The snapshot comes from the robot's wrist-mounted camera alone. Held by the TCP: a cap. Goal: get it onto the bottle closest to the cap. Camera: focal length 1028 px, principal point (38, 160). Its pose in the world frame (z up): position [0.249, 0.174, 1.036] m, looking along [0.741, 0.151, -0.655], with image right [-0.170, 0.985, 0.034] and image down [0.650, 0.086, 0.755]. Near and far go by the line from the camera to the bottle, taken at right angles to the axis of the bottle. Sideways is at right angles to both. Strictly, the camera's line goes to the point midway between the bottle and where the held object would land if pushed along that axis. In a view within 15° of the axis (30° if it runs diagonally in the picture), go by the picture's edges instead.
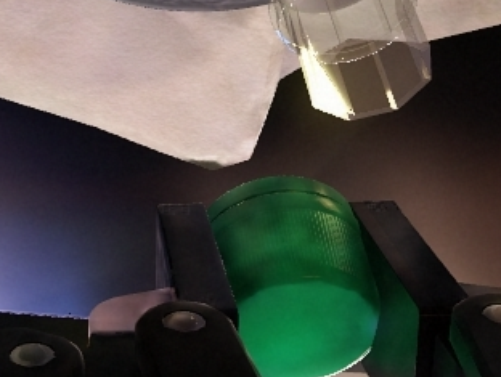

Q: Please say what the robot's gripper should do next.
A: Swing the cap's rear end 9 degrees to the far side, pivoting on its leading end. Shift the cap 21.2 mm right and 5.1 mm to the near side. Then guide it straight on.

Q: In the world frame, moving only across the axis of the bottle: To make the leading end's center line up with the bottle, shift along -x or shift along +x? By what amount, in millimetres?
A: -x, 15.4 mm

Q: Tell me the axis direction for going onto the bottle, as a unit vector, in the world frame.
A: [0.00, 0.00, -1.00]

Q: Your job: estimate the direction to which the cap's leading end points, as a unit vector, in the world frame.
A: [0.13, 0.07, -0.99]

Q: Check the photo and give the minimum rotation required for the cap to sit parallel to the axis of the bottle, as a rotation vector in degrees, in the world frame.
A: [-4, 8, 0]

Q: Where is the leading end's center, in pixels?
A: (274, 233)

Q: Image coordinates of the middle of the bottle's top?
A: (369, 77)

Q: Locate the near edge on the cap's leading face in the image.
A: (255, 178)

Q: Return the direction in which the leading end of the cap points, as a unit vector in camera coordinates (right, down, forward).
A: [0.02, -0.65, 0.76]

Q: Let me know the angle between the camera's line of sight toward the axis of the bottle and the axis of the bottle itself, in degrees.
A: 48 degrees

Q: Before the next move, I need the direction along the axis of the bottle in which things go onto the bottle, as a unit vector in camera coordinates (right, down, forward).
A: [-0.03, -0.76, 0.65]

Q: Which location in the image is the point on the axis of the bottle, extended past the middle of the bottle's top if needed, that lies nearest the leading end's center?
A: (405, 180)

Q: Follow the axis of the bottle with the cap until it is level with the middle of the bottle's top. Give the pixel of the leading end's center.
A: (250, 131)
